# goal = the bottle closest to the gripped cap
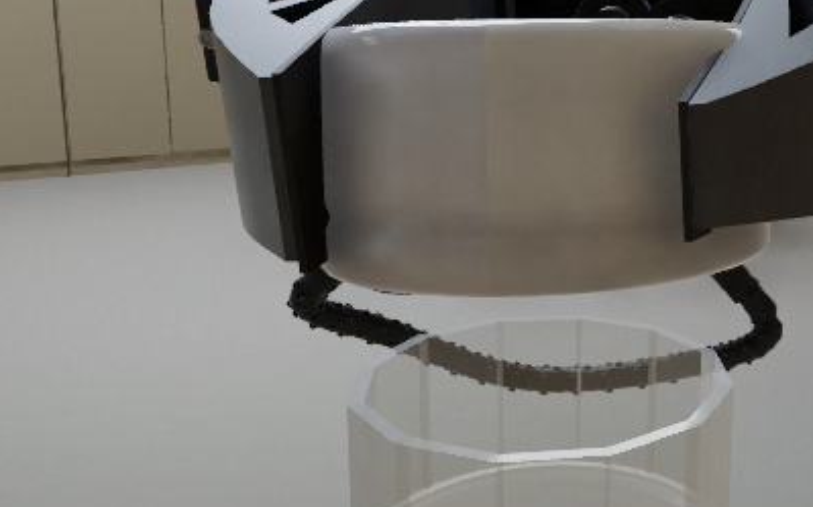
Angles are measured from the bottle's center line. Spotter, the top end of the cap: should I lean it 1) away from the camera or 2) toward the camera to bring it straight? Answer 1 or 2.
2
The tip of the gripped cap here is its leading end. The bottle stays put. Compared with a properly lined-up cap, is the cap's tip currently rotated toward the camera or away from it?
The tip is rotated 5° toward the camera.
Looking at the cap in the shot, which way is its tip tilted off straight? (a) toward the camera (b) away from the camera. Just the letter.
a
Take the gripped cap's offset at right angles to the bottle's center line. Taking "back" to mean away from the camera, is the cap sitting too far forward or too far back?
too far back
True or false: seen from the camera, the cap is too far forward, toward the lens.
False
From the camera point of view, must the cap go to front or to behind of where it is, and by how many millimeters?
To front, 2 mm
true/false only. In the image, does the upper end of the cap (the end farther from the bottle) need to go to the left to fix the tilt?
false
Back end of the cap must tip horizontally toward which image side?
Right
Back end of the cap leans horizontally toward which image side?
Left
